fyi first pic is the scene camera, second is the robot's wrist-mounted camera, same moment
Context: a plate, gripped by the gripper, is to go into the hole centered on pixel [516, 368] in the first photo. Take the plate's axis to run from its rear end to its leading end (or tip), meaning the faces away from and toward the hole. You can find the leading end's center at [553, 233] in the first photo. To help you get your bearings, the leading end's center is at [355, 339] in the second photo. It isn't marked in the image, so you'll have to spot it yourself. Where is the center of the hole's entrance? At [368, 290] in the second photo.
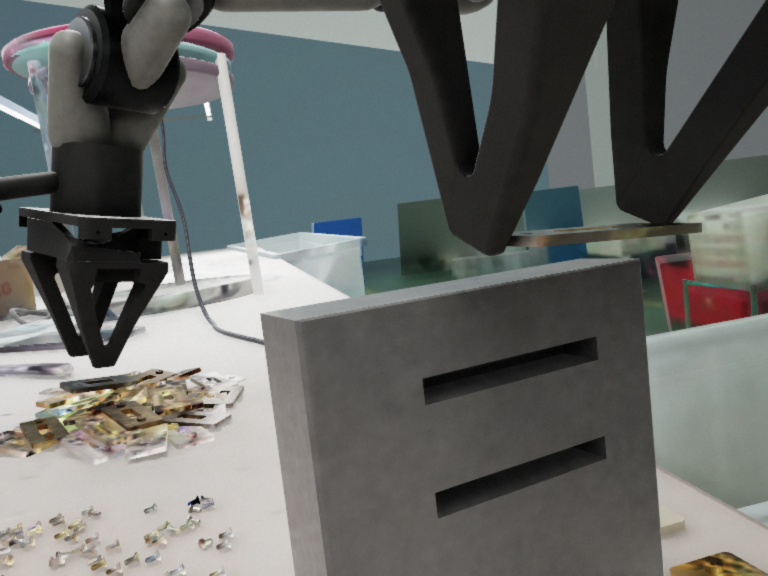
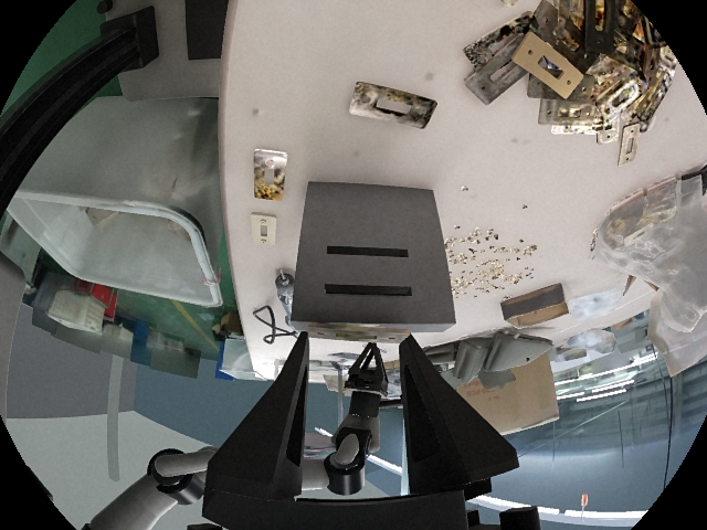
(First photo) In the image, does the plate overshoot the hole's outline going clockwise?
Yes.
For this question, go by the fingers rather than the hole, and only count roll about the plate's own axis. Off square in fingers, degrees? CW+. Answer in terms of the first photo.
+4°
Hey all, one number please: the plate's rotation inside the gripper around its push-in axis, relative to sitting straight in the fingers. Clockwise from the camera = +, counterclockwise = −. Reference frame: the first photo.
4°
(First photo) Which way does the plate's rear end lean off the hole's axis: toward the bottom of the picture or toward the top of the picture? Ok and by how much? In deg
Down, 2°
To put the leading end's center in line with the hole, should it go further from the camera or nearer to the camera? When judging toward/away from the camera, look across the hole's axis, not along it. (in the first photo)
Nearer
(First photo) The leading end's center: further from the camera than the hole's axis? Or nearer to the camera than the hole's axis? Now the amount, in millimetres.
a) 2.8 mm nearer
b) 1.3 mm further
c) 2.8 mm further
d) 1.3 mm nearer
b
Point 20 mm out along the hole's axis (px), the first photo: [580, 382]
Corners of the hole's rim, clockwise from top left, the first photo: [422, 378], [596, 336], [598, 359], [425, 405]
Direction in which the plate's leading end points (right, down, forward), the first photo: [-0.49, -0.07, 0.87]
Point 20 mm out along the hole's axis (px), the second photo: [373, 275]
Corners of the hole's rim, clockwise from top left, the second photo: [324, 283], [411, 286], [411, 295], [324, 293]
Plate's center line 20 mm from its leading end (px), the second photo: [358, 328]
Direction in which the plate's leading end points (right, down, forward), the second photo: [-0.05, 0.49, 0.87]
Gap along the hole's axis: 7.2 mm
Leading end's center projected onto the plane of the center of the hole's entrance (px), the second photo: [354, 342]
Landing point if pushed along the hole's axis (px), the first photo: [532, 234]
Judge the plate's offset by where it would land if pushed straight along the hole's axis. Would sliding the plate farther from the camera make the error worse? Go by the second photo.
No
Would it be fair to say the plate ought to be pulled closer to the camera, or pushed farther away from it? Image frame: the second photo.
pushed
